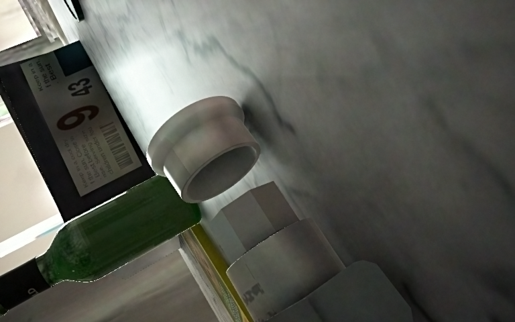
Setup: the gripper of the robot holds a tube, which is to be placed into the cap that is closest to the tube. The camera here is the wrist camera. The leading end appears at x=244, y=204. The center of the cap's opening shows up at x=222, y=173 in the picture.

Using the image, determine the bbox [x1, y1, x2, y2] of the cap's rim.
[187, 146, 256, 199]

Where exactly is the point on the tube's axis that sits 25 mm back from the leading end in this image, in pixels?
x=291, y=280

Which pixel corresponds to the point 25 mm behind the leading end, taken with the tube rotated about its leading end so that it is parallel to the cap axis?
x=295, y=276

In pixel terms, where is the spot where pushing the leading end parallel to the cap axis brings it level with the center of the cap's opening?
x=220, y=170

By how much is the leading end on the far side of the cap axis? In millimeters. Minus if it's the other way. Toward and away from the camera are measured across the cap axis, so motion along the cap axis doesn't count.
-3

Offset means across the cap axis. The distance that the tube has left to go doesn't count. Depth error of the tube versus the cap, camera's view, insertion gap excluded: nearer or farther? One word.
nearer

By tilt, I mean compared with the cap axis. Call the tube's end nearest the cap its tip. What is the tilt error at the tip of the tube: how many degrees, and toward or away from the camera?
4° toward the camera
